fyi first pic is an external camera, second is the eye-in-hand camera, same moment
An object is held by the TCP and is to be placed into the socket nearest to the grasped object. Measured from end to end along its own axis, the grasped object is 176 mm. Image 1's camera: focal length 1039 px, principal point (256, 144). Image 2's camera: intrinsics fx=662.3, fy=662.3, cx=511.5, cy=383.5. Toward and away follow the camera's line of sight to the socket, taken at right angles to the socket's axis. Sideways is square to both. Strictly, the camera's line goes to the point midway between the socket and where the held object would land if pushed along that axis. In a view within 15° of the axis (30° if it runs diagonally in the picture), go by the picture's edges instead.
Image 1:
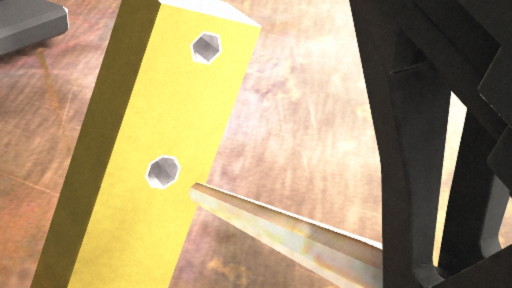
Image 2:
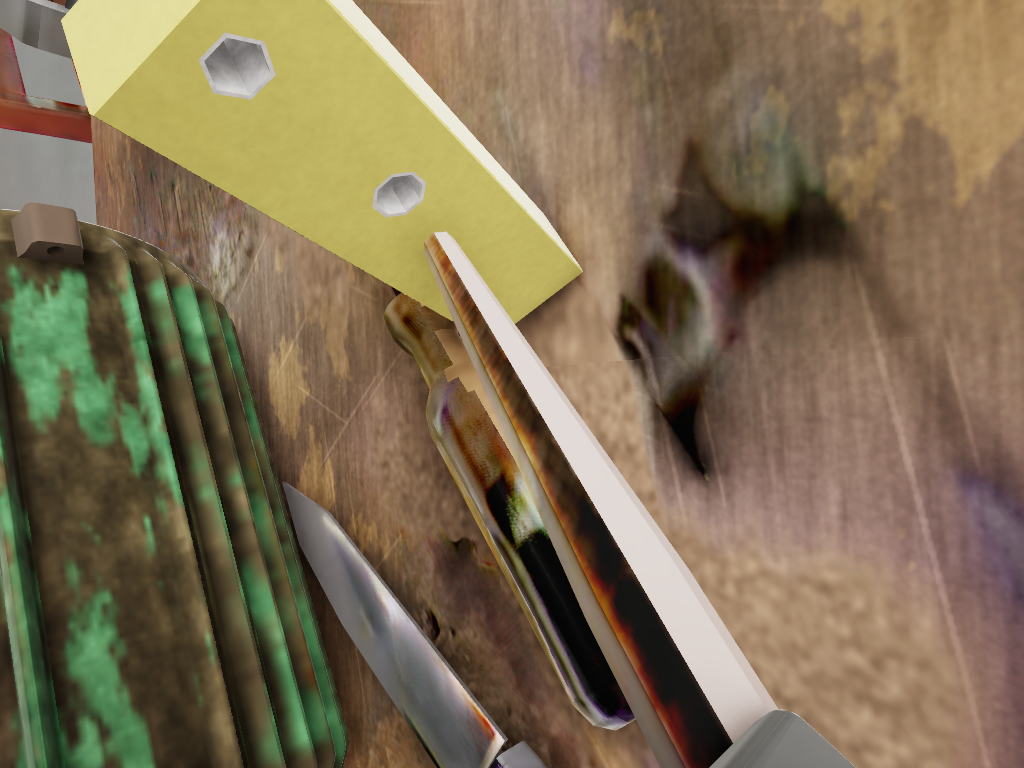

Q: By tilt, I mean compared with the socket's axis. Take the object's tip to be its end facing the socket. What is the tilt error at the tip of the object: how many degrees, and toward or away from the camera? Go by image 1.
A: 4° away from the camera
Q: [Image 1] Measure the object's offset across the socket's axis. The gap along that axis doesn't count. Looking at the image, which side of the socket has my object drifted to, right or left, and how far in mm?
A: Right, 3.3 mm
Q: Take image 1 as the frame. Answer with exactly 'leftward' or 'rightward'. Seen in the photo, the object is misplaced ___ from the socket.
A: rightward
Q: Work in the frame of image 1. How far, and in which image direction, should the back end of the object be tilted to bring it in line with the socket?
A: 13° to the left
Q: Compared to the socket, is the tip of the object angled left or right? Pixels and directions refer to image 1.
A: Left.
